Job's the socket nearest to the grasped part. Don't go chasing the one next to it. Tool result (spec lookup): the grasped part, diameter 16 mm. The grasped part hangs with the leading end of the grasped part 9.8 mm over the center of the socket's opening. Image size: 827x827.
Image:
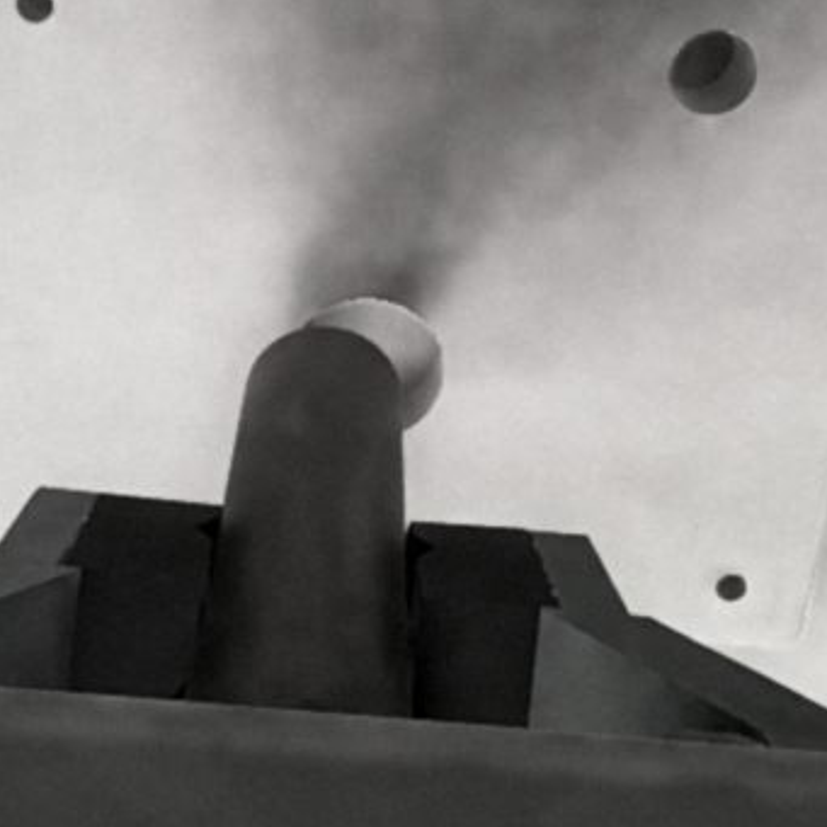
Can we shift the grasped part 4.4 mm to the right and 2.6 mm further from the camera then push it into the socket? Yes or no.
Yes. It's already straight, so go ahead.
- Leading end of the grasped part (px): (323, 394)
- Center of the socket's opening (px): (366, 371)
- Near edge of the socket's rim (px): (371, 300)
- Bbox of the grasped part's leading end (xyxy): [245, 323, 401, 461]
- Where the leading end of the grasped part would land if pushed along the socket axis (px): (328, 347)
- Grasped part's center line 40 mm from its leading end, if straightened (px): (294, 687)
